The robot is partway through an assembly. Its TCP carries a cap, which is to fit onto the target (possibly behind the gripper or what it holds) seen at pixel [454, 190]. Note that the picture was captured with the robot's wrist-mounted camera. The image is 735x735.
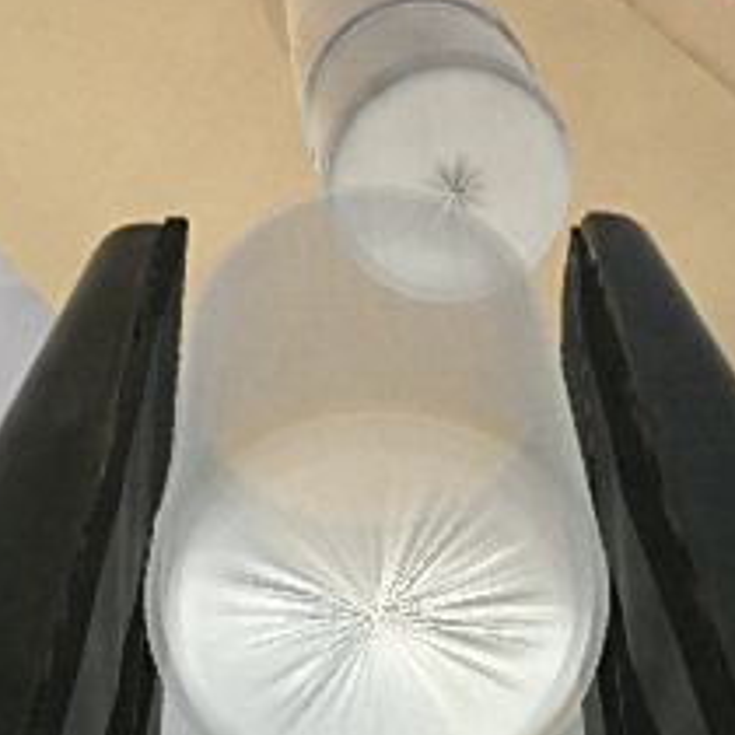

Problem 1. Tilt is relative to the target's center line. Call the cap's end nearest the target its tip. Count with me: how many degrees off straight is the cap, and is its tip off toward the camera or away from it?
4.0 degrees, toward the camera.
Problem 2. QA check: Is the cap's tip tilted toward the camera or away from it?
The tip is tilted 4.0° toward the camera.
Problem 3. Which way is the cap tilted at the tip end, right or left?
Right
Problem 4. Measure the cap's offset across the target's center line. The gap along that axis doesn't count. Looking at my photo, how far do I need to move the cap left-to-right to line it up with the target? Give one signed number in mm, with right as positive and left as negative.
+10.4 mm
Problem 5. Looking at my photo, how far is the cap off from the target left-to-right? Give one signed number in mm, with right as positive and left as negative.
-10.4 mm
